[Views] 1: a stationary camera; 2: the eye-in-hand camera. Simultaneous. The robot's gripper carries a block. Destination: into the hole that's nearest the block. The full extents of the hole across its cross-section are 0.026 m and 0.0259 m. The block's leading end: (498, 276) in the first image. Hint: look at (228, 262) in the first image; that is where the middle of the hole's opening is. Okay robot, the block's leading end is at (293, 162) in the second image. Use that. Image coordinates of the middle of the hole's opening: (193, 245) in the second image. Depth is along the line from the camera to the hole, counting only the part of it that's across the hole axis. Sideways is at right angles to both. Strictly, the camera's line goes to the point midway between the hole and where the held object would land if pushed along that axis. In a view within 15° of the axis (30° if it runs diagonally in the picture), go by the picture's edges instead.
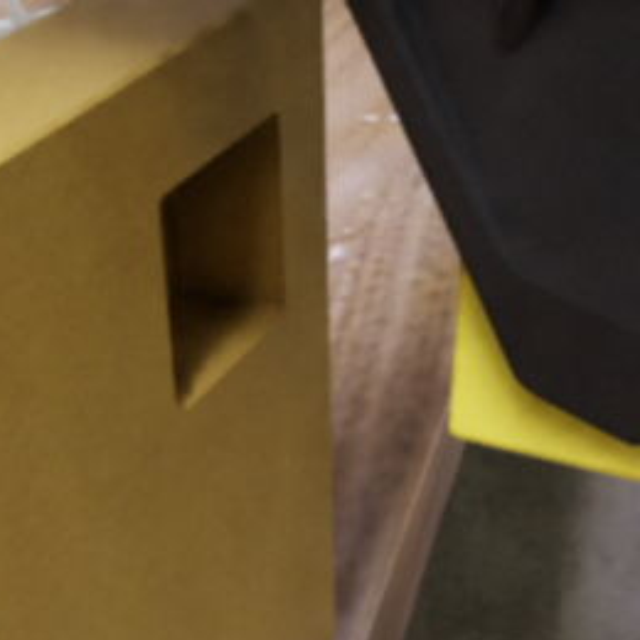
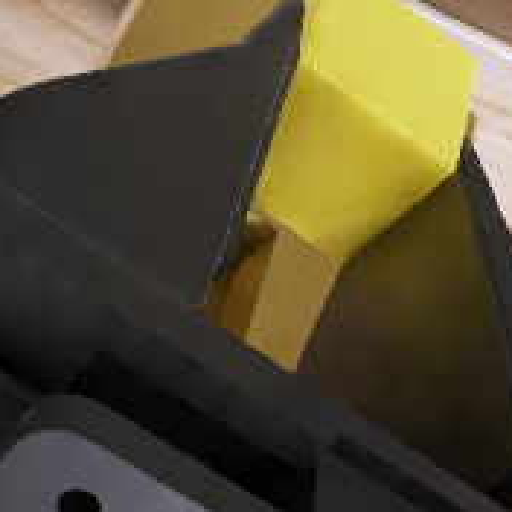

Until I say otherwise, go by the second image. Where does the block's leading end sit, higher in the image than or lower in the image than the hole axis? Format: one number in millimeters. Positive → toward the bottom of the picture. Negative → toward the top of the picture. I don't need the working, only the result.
1.6
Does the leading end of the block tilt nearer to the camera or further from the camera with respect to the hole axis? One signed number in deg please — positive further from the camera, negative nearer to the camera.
-1
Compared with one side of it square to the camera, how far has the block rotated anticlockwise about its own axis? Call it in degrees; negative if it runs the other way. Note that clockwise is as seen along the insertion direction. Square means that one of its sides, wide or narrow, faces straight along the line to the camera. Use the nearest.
16
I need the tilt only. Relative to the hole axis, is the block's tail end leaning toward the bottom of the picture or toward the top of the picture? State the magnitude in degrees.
0°
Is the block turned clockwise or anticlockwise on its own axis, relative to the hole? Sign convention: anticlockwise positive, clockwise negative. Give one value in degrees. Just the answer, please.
-3
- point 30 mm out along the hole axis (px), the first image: (500, 310)
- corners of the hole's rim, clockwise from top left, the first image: (158, 199), (278, 109), (286, 314), (177, 419)
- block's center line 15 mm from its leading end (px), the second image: (355, 99)
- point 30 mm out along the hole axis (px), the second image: (297, 141)
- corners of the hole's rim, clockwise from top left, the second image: (148, 147), (279, 229), (242, 350), (95, 264)
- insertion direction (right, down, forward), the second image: [-0.56, 0.52, 0.65]
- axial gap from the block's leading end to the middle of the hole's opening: 29.8 mm
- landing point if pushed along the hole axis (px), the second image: (189, 264)
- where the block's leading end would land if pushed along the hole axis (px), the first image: (224, 232)
